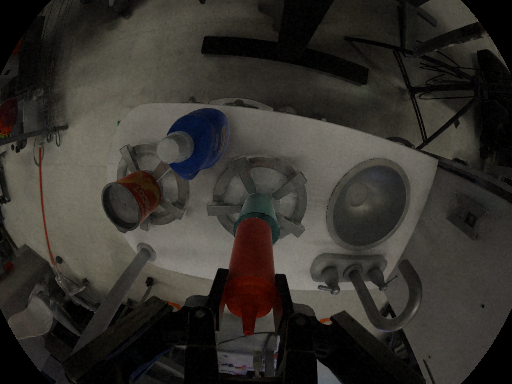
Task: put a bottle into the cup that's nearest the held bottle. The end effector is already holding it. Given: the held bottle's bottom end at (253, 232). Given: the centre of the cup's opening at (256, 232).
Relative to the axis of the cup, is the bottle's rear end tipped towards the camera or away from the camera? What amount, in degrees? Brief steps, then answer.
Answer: If it were straight, the bottle would be seen about 33° from end-on
It's seen about 30° from end-on
Its rear end leans 33 - 30 = 3° towards the camera, so its leading end points away from the camera
So: Towards, 3 deg
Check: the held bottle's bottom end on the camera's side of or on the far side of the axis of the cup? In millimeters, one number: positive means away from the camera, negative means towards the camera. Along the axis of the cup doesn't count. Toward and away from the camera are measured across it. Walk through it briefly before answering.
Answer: Leading end at (253, 232), cup at (256, 232)
Gap along the axis ≈ 8.5 mm
Pushed straight in, it lands at (254, 228)
Its miss has a component of 4.3 px towards the camera
Scale that way ≈ 0.81 px/mm
Offset = 4.3 / 0.81 = 5.3 mm
So: -5.3
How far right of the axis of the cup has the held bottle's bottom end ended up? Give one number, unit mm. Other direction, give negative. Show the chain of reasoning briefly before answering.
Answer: Leading end at (253, 232), cup at (256, 232)
Gap along the axis ≈ 8.5 mm
Pushed straight in, it lands at (254, 228)
Its miss has a component of 2.6 px left
Scale that way ≈ 0.96 px/mm
Offset = 2.6 / 0.96 = 2.7 mm
So: -2.7
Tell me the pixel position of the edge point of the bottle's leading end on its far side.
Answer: (252, 247)
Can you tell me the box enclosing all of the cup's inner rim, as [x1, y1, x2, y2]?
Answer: [234, 212, 278, 250]
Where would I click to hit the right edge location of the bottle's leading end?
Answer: (271, 233)
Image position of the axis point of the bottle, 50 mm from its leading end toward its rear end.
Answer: (251, 264)
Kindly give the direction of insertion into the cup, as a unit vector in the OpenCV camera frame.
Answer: [0.04, -0.36, 0.93]
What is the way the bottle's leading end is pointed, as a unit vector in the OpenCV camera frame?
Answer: [0.02, -0.31, 0.95]
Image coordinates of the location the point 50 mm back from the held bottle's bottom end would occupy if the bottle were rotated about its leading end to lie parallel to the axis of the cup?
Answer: (250, 267)
